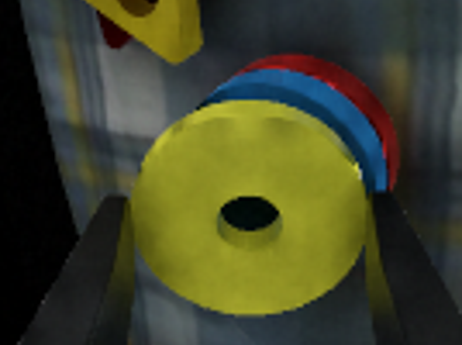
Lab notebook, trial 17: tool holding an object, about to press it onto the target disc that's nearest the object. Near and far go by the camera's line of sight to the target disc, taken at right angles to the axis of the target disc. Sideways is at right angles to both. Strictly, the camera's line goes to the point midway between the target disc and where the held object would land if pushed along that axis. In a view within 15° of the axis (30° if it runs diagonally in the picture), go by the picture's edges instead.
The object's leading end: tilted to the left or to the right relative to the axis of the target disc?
Left
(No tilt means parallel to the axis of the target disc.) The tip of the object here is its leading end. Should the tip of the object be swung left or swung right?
It should be swung right.
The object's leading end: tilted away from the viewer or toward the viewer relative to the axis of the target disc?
Away
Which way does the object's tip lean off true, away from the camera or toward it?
Away
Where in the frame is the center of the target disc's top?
(274, 179)
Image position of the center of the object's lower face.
(249, 204)
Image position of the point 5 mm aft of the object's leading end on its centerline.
(249, 216)
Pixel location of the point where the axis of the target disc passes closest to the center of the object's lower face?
(250, 207)
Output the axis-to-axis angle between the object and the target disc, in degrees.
26°
